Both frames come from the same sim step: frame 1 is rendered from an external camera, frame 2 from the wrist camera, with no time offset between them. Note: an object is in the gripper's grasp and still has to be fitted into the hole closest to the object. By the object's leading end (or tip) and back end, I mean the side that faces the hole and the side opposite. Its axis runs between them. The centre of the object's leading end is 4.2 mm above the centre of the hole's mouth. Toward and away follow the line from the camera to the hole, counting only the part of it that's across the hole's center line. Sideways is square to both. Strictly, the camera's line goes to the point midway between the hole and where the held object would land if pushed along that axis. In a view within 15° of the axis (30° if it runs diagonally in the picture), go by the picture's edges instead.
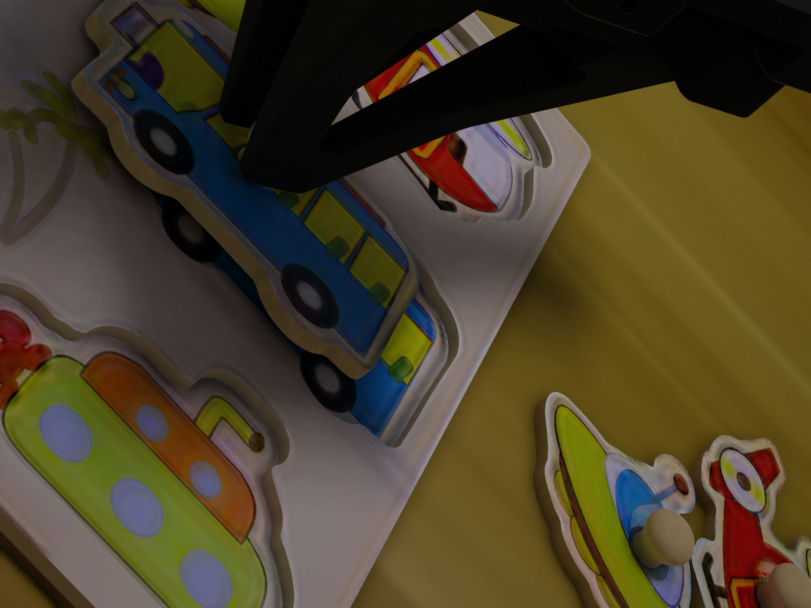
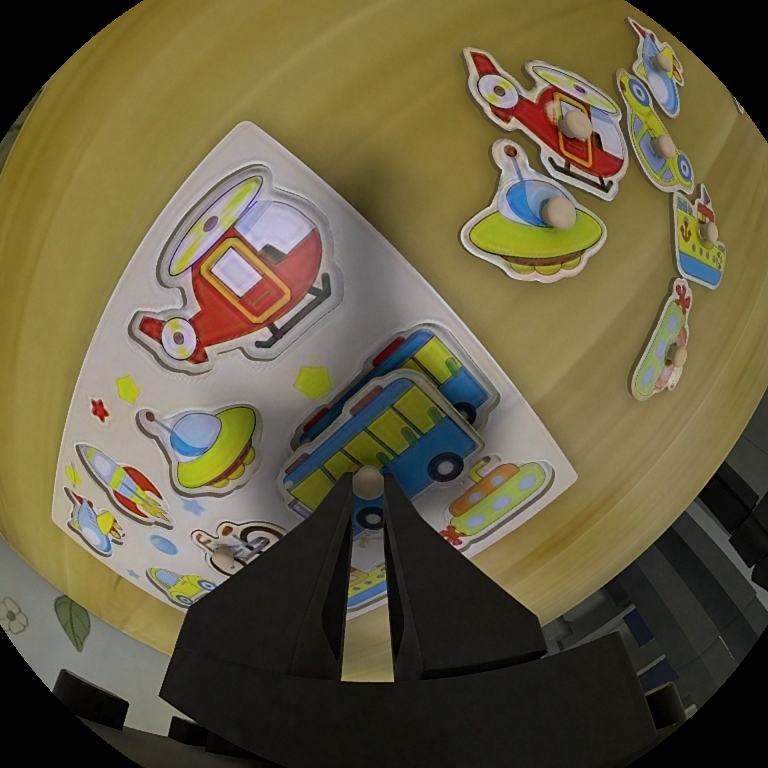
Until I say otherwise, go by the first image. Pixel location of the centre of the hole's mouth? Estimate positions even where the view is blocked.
(290, 237)
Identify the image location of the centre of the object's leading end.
(238, 178)
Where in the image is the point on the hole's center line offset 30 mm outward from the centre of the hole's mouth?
(398, 153)
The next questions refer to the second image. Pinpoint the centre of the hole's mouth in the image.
(389, 433)
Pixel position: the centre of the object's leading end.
(370, 471)
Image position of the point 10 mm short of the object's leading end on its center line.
(369, 487)
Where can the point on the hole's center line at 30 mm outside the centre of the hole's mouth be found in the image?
(401, 488)
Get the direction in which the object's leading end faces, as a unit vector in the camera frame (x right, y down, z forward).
[-0.01, -0.33, 0.94]
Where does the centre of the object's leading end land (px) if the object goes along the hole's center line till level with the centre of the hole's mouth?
(369, 464)
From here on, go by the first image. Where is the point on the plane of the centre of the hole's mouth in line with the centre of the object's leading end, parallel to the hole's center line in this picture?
(224, 190)
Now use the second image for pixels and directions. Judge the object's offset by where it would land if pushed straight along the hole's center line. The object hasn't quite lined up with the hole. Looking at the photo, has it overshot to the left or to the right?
It has overshot to the left.
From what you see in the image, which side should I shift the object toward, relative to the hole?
The right
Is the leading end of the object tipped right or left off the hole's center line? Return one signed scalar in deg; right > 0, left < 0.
+5
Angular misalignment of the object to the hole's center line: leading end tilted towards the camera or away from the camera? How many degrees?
Away, 5°
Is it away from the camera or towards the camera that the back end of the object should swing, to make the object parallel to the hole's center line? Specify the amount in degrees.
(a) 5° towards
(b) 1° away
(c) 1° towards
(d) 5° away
d
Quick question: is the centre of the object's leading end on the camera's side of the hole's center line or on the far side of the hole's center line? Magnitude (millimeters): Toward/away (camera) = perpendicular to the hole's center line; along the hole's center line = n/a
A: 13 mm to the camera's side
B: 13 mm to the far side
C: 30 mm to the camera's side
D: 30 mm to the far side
B
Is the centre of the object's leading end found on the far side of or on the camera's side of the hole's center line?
Far side
